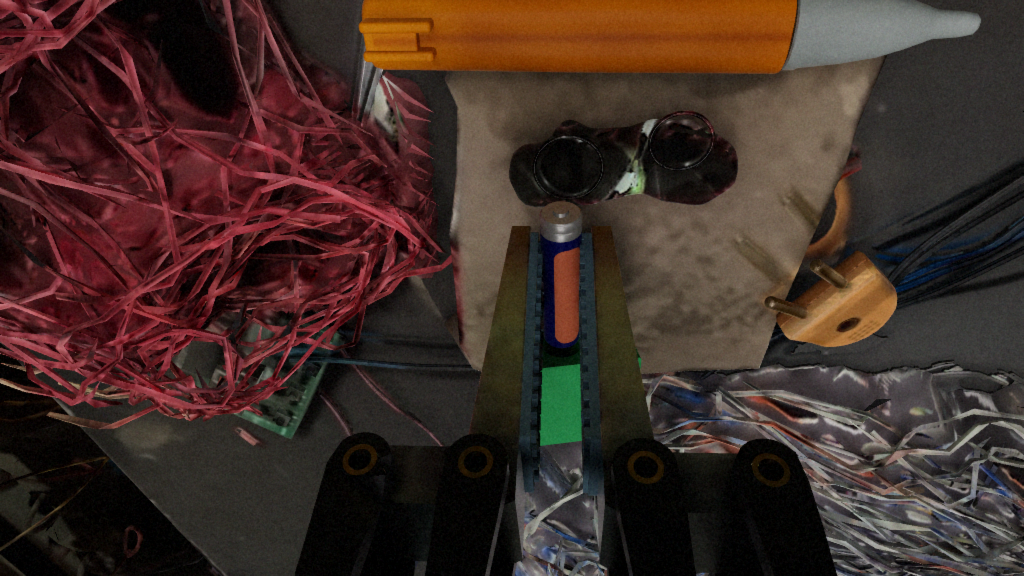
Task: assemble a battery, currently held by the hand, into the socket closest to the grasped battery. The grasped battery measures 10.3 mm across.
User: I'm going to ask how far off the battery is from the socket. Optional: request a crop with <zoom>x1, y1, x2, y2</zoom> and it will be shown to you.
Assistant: <zoom>450, 170, 670, 390</zoom>
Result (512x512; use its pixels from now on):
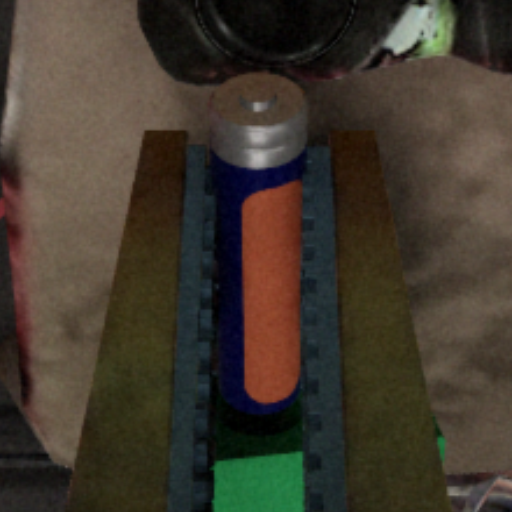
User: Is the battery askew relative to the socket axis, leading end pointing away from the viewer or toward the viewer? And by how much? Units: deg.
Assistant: 9° away
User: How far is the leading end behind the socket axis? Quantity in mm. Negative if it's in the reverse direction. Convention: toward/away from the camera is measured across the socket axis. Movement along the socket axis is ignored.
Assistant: -2
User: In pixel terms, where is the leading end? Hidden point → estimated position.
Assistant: (260, 386)
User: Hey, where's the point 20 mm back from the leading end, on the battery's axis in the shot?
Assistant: (259, 266)
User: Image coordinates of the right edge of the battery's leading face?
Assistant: (302, 386)
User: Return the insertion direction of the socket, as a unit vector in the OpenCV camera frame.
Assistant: [0.02, 0.83, 0.56]
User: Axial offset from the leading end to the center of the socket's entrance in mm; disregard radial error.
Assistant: 5 mm
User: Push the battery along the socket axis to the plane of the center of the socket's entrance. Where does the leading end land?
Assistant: (259, 417)
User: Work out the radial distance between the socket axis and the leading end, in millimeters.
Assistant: 2
